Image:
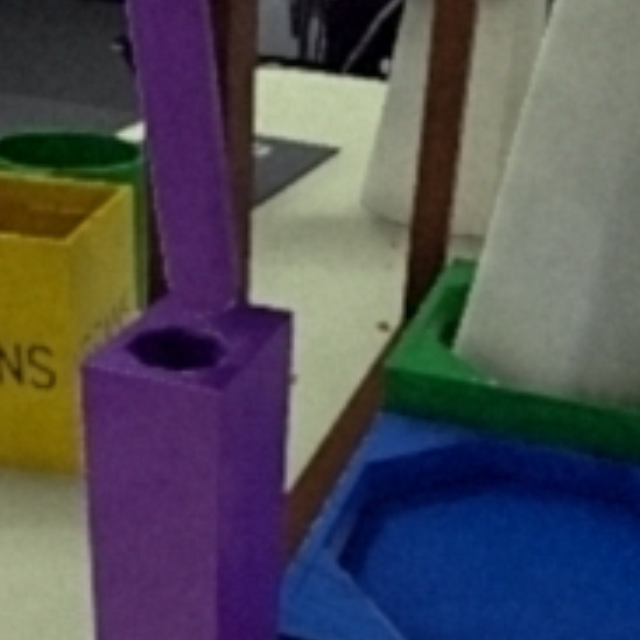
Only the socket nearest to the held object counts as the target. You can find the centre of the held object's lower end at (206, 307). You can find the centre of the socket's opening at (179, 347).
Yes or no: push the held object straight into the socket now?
No. Tilt the held object's rear end 7 degrees to the right and 4 degrees toward the viewer, pivoting on its lower end. Move the held object 4 mm to the left and 3 mm away from the viewer. Then push it straight in.
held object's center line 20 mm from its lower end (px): (186, 153)
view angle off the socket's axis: 65 degrees
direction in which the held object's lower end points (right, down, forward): [0.05, 0.90, 0.44]

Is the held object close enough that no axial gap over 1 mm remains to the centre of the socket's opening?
no
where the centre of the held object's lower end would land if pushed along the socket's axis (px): (206, 357)
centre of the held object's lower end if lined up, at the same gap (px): (179, 298)
